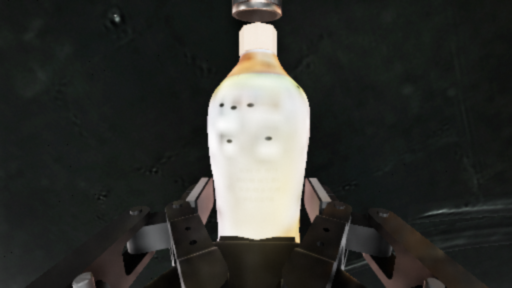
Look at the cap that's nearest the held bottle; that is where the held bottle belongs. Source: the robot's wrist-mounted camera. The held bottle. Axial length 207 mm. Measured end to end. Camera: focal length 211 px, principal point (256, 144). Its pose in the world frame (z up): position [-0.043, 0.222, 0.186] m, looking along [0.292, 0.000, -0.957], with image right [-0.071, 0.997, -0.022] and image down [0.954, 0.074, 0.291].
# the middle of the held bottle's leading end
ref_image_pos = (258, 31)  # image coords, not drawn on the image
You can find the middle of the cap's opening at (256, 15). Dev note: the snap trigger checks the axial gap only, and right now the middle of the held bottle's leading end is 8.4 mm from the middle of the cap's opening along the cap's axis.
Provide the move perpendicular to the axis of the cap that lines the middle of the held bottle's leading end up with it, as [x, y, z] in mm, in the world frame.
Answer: [0.1, -0.9, 4.9]
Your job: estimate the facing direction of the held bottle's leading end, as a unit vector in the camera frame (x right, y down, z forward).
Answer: [0.00, -1.00, -0.06]
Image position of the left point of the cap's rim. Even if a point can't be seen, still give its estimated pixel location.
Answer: (235, 15)
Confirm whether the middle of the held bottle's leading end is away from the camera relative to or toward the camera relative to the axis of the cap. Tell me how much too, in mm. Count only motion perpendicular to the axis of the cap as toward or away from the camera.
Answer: Hard to tell from this view: somewhere between 3 mm away and 13 mm away. A closer look or another angle would help.
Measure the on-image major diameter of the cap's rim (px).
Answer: 41 px
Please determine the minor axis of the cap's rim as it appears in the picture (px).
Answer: 12 px
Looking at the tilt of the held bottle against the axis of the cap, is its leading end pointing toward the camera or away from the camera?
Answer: Away
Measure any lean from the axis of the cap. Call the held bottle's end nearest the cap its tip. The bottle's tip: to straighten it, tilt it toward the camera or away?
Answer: Toward, by 14.2°.
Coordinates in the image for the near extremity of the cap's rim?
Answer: (256, 9)
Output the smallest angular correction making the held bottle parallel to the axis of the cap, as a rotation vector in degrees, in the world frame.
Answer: [-1, 14, -1]
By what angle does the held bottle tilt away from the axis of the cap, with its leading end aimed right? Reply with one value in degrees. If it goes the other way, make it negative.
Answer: -1.1
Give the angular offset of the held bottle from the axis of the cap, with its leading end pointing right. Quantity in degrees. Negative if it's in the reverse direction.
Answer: -1.1
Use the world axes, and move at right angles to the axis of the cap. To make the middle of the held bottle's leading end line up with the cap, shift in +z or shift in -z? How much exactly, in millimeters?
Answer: Can't tell exactly from this view: somewhere between 2 mm +z and 12 mm +z. I'd look again from closer, or from another side.
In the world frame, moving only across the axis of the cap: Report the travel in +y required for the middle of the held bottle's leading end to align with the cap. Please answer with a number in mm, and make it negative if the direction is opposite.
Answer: -1
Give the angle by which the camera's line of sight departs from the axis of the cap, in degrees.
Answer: 76.2°
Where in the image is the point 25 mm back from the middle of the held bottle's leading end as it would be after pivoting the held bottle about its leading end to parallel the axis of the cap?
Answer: (257, 71)
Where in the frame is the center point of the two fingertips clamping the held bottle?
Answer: (258, 190)
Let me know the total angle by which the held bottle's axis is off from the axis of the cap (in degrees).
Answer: 14.3°
